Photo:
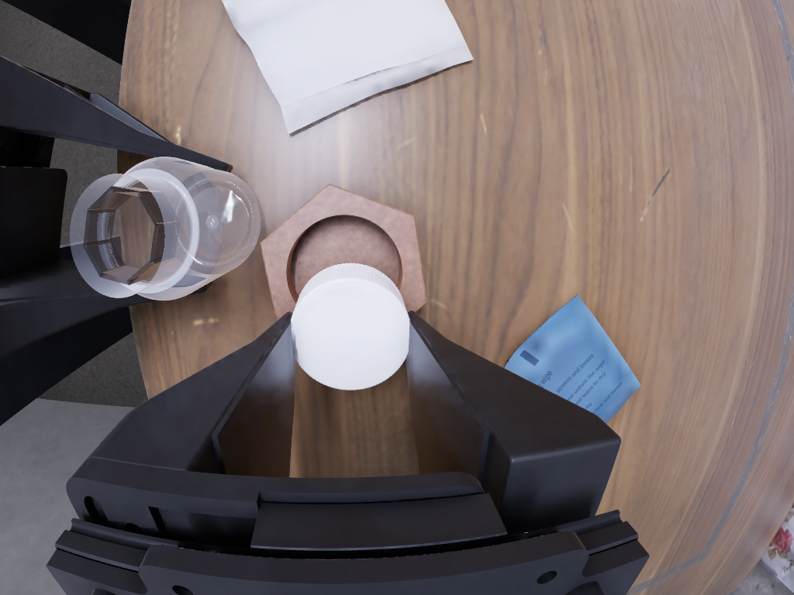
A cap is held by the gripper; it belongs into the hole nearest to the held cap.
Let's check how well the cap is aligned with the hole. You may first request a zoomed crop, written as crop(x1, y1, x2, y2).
crop(190, 170, 450, 430)
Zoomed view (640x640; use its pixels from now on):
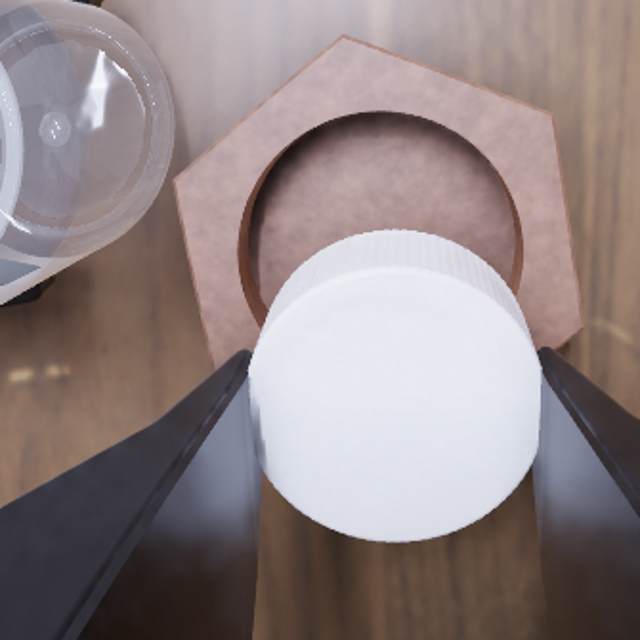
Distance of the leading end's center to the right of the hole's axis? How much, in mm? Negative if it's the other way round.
2.0
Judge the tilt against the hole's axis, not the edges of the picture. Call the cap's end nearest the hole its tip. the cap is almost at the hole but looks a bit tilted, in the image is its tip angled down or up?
its tip is angled up.
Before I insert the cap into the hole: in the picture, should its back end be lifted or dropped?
Lifted
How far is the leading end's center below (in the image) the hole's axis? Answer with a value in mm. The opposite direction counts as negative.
12.3
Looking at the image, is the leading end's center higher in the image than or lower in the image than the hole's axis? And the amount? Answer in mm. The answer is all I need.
Lower, 12.3 mm
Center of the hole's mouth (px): (380, 255)
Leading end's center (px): (395, 360)
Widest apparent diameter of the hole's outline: 286 px
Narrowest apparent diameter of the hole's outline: 280 px
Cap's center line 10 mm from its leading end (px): (395, 389)
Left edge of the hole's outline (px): (237, 259)
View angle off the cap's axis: 22°
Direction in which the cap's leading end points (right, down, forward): [-0.11, -0.32, 0.94]
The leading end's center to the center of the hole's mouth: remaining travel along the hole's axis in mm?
Can't tell exactly from nearly end-on: probably 5 to 21 mm. A side view would settle it.
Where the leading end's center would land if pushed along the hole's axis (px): (395, 335)
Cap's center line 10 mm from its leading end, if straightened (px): (395, 381)
